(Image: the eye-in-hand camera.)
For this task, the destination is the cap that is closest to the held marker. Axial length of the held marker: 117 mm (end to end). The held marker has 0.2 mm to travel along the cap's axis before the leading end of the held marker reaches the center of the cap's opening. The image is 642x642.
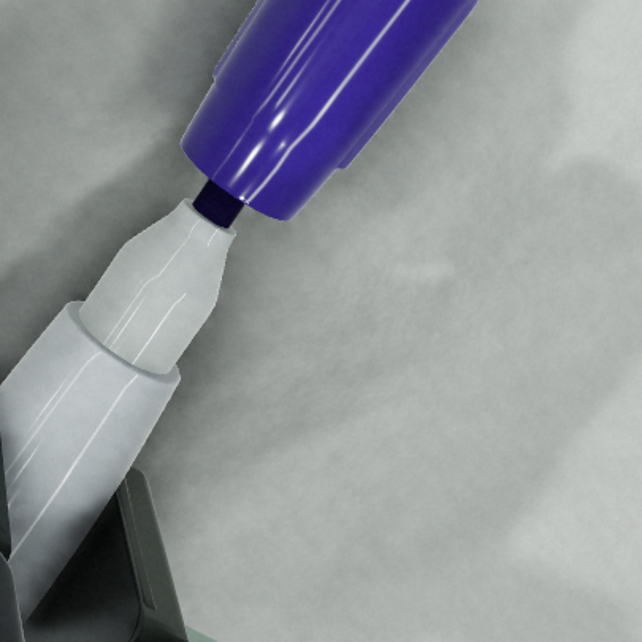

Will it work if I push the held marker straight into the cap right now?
Yes. It's lined up and straight, so guide it straight in.
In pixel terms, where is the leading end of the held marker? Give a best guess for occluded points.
[233, 180]
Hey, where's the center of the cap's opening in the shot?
[235, 180]
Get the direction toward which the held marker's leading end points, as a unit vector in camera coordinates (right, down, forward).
[0.53, -0.79, -0.32]
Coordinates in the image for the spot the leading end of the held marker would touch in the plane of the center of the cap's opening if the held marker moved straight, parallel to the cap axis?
[234, 179]
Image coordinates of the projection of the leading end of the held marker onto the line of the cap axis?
[234, 181]
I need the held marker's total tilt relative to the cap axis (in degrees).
2
